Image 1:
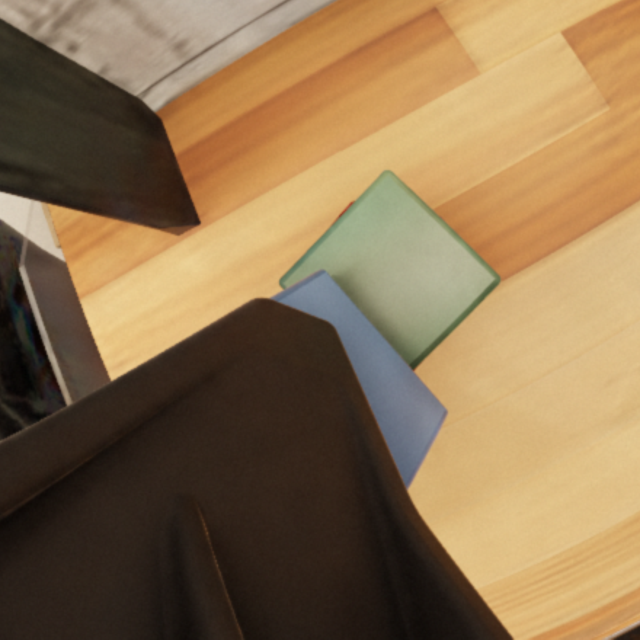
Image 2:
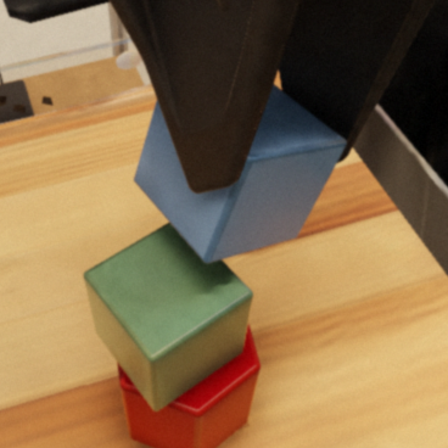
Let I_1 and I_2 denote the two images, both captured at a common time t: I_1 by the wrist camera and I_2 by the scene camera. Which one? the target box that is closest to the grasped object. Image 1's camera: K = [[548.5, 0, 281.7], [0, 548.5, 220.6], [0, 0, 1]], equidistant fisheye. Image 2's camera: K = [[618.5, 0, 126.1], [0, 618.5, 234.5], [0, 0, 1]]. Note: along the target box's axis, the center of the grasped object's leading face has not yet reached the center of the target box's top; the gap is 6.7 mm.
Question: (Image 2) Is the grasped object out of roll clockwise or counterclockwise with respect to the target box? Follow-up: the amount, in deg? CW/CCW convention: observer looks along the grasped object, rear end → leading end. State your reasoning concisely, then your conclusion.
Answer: Across its leading end, its midline runs from (178, 172) to (253, 252)
Matched to the target box, that would run from (174, 173) to (257, 251)
So it's rolled about 4° clockwise
=> 4° clockwise

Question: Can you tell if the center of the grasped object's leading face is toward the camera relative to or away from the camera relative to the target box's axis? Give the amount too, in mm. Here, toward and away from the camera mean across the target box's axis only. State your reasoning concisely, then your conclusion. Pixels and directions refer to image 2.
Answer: Leading end at (213, 210), target box at (166, 281)
Gap along the axis ≈ 6.7 mm
Pushed straight on, it lands at (212, 227)
Its miss has a component of 55.6 px away from the camera
Scale that way ≈ 3.41 px/mm
Offset = 55.6 / 3.41 = 16.3 mm
=> 16.3 mm away

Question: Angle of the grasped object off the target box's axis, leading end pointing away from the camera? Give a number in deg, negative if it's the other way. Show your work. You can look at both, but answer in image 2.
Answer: Leading end at (213, 210)
10 mm back along its center line: (227, 176)
If it were straight, that would be at (215, 181)
The difference has a component of 7.6 px away from the camera
At about 3.29 px/mm, that's 7.6 / 3.29 = 2.3 mm
Its rear end leans asin(2.3 / 10) = 13° that way, so its leading end points toward the camera
=> -13

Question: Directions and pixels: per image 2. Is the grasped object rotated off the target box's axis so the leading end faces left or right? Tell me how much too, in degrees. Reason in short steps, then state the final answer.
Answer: Leading end at (213, 210)
10 mm back along its center line: (227, 176)
If it were straight, that would be at (215, 181)
The difference has a component of 11.8 px right
At about 4.48 px/mm, that's 11.8 / 4.48 = 2.6 mm
Its rear end leans asin(2.6 / 10) = 15° that way, so its leading end points left
=> 15° left

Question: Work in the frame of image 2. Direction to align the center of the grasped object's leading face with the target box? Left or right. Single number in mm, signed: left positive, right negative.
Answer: 10.6

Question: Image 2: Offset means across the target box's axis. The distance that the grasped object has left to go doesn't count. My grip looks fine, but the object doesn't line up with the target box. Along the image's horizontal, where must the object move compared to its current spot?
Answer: To the left of it.
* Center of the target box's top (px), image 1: (387, 281)
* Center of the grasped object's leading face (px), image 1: (329, 386)
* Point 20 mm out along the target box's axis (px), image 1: (375, 283)
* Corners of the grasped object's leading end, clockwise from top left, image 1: (225, 360), (324, 264), (452, 411), (332, 485)
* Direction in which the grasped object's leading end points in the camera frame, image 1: [0.49, -0.17, 0.86]
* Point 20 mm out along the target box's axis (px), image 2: (164, 228)
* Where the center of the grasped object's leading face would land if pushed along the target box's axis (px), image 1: (336, 378)
